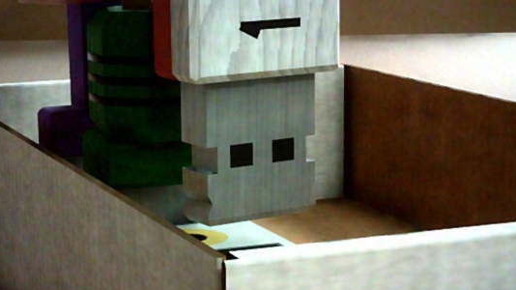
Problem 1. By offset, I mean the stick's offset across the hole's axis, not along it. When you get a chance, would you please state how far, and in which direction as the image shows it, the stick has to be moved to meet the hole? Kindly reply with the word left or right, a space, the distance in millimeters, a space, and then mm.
left 7.7 mm
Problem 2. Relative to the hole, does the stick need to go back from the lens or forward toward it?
Back from the lens, 2.2 mm.
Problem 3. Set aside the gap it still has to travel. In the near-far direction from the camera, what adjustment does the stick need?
Move it farther from the camera.
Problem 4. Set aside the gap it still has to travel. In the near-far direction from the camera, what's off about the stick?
It's too near the camera.
